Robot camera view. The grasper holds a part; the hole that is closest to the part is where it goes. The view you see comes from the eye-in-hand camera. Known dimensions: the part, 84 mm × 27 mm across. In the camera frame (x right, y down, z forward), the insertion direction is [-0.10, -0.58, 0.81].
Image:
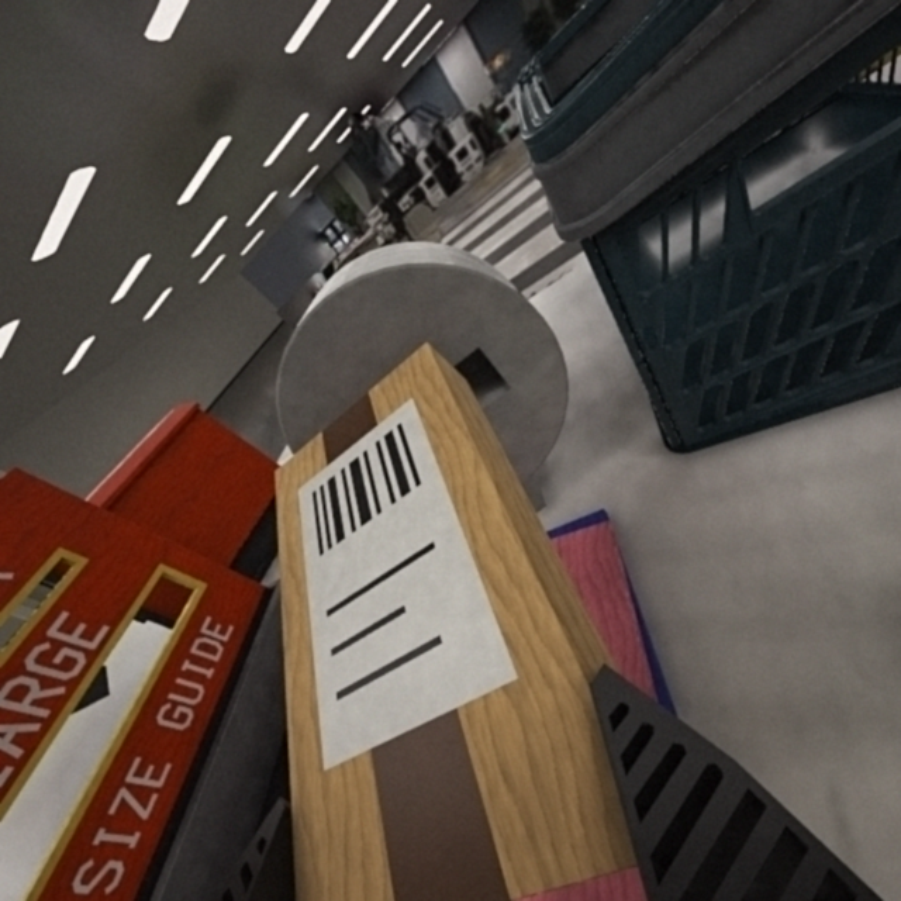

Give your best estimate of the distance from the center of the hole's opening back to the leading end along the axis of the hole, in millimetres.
32.7 mm

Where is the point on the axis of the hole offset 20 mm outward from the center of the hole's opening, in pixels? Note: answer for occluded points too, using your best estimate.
[430, 441]

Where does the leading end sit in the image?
[369, 426]

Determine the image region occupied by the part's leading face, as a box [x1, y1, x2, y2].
[274, 341, 466, 490]

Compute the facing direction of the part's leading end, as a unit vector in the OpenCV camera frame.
[-0.31, -0.74, 0.60]

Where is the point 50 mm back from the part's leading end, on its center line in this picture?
[396, 530]

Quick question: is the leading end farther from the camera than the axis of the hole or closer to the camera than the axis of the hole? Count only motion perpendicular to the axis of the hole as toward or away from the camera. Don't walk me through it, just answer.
closer

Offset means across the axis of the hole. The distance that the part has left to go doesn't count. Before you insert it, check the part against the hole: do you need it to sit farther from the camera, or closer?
Farther

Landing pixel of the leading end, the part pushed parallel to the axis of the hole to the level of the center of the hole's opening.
[373, 390]

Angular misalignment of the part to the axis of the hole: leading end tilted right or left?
left

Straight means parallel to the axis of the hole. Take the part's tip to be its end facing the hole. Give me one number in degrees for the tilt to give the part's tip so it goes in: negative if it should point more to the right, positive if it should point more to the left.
-13°

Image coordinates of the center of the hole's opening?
[427, 419]

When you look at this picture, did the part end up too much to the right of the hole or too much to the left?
left

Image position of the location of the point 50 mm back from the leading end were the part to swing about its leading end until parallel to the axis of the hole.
[359, 511]

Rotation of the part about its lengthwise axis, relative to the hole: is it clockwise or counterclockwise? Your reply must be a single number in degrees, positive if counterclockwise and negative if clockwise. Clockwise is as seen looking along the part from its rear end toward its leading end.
1

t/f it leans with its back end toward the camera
false

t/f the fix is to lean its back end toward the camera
true
